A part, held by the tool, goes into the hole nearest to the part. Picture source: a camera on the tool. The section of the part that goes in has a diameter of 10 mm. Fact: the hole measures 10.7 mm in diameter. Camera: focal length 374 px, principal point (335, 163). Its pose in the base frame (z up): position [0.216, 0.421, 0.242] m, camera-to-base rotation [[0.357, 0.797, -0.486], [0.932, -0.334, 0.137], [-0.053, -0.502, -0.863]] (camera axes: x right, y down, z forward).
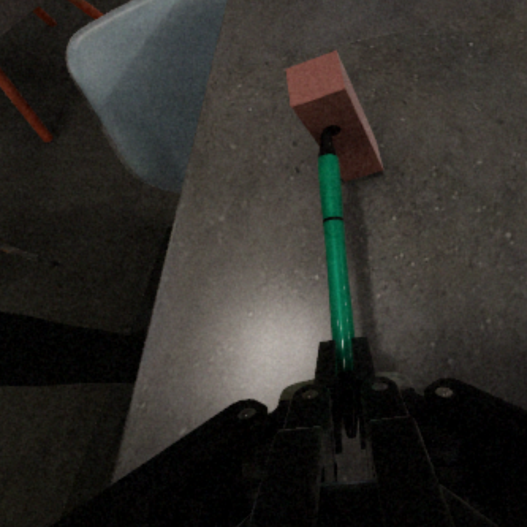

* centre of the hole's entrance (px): (331, 131)
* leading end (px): (325, 133)
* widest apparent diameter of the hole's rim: 19 px
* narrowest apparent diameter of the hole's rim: 11 px
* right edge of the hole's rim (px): (341, 129)
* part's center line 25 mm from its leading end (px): (329, 171)
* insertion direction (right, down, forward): [-0.16, -0.85, 0.50]
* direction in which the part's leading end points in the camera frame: [-0.08, -0.86, 0.50]
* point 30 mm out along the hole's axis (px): (340, 176)
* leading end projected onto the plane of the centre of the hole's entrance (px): (325, 132)
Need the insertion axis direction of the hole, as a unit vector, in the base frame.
[-0.98, 0.20, 0.00]
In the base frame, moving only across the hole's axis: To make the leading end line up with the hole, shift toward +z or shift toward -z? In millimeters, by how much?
0.5 mm +z
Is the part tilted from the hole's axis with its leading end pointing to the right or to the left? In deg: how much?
4.4 degrees right
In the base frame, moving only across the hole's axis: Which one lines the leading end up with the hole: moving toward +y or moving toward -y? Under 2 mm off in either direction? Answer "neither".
+y
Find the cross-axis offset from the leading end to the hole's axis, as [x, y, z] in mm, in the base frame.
[0.7, 3.6, 0.5]
